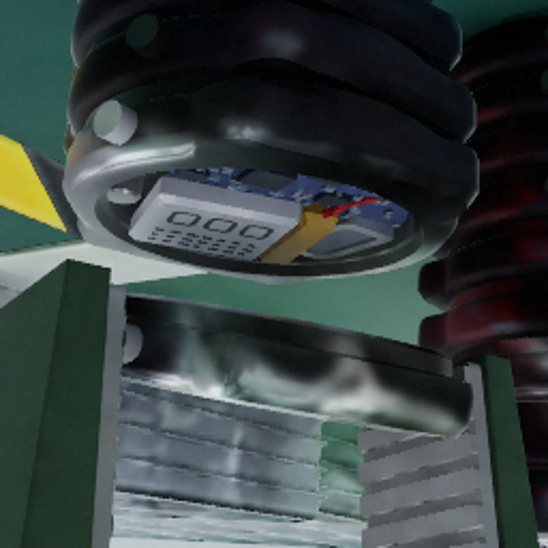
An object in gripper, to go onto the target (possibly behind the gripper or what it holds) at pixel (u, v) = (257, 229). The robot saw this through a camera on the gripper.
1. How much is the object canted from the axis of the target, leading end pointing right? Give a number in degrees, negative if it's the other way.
6
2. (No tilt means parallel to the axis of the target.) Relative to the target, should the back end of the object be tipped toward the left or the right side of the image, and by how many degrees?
Toward the right side, 6 degrees
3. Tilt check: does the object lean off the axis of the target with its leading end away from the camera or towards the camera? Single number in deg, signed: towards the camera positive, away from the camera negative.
11
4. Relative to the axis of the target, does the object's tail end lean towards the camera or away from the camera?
Away
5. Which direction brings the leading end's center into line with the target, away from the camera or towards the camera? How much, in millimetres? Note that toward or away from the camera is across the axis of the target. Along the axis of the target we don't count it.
Towards, 10.9 mm
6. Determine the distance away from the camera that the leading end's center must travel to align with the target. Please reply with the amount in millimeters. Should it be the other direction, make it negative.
-10.9
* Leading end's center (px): (278, 324)
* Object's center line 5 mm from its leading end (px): (270, 365)
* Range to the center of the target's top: 12.3 cm
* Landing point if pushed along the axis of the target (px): (283, 259)
